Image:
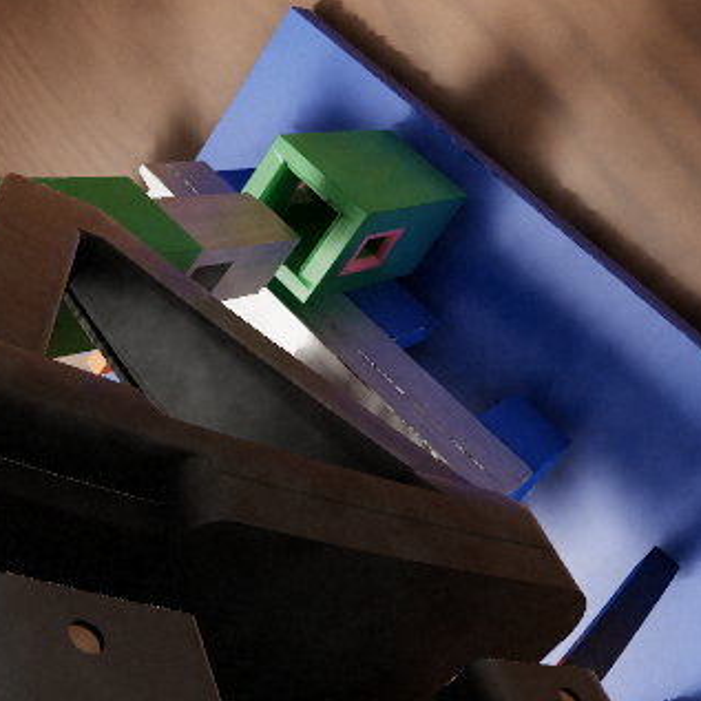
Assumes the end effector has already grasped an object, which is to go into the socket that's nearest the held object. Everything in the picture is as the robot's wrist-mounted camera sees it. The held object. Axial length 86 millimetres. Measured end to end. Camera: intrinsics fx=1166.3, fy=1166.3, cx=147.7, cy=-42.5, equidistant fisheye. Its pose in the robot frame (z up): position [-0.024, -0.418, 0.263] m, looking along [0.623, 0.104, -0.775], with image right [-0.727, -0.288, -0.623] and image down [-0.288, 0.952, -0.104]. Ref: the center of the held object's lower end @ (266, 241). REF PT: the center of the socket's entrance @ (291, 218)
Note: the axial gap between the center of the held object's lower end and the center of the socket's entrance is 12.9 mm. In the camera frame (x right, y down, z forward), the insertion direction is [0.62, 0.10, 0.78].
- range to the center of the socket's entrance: 23.8 cm
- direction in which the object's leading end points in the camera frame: [0.55, 0.14, 0.82]
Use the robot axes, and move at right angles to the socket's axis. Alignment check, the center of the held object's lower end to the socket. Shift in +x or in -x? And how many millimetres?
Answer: +x, 3.3 mm
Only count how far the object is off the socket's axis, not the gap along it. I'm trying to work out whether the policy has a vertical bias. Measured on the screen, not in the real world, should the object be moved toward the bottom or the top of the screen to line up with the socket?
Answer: Top
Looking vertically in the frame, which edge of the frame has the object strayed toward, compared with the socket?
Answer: The bottom edge
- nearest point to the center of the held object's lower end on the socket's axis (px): (256, 224)
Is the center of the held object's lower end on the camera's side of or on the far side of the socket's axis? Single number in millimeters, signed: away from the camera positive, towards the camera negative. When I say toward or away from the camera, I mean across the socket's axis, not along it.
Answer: -1.7
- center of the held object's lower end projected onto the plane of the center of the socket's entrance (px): (301, 235)
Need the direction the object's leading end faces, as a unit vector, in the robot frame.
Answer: [0.07, 0.07, -1.00]
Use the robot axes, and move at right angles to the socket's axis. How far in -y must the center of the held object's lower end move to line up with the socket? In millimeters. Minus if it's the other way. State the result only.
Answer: 2.2
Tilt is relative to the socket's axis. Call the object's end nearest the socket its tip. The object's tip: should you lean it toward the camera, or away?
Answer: toward
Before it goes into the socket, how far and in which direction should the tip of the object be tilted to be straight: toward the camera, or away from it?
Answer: 5.5° toward the camera
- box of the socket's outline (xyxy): [244, 162, 340, 275]
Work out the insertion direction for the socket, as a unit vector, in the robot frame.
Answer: [0.00, 0.00, -1.00]
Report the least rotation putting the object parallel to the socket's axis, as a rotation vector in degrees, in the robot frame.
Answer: [-4, 4, 0]
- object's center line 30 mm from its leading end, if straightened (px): (171, 257)
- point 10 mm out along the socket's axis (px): (264, 222)
